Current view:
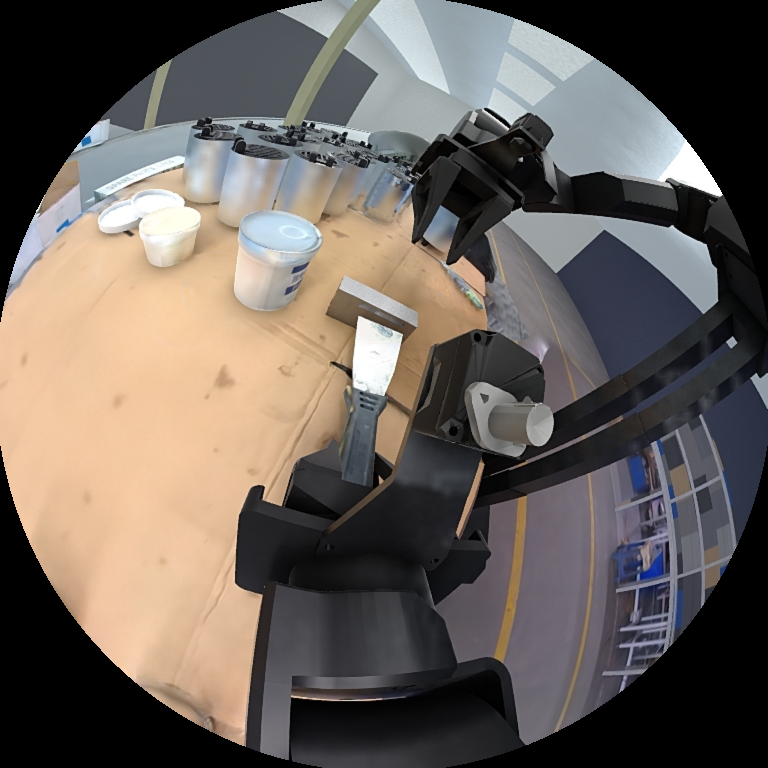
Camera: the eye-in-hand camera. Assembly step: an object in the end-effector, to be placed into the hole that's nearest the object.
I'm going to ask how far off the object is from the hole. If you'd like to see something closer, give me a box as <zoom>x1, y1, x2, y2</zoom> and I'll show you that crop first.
<zoom>240, 270, 490, 520</zoom>
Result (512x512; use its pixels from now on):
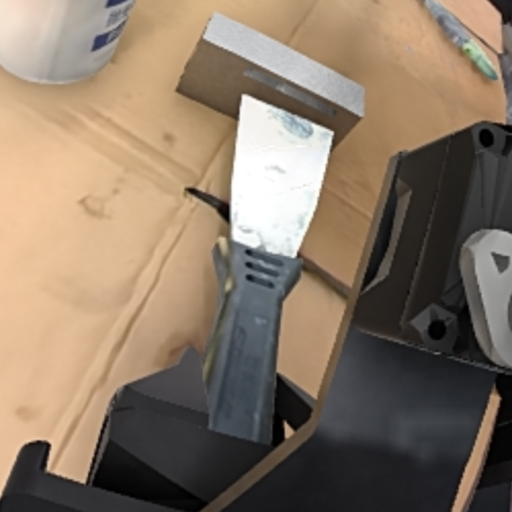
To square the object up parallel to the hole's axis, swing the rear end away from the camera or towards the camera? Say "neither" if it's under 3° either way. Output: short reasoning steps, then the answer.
Leading end at (288, 113)
50 mm back along its center line: (275, 178)
If it were straight, that would be at (275, 186)
The difference has a component of 7.0 px towards the camera
At about 1.49 px/mm, that's 7.0 / 1.49 = 4.7 mm
Its rear end leans asin(4.7 / 50) = 5° that way, so its leading end points away from the camera
Answer: away
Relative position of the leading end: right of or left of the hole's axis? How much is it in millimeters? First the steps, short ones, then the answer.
Leading end at (288, 113), hole at (291, 92)
Gap along the axis ≈ 17.8 mm
Pushed straight in, it lands at (292, 91)
Its miss has a component of 0.7 px right
Scale that way ≈ 1.89 px/mm
Offset = 0.7 / 1.89 = 0.4 mm
Answer: 0.4 mm right
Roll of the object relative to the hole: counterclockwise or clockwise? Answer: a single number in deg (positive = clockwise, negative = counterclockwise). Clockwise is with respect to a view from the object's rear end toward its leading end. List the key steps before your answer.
Across its leading end, its midline runs from (242, 94) to (333, 132)
Matched to the hole, that would run from (244, 90) to (330, 135)
So it's rolled about 6° counterclockwise
Answer: -6
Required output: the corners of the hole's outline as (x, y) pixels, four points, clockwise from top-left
(247, 66), (338, 111), (332, 117), (243, 73)
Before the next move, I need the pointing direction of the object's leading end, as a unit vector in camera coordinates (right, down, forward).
[0.11, -0.74, 0.67]
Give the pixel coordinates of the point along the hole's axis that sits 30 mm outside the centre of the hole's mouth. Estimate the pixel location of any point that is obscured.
(284, 129)
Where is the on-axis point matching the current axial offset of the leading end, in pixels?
(287, 113)
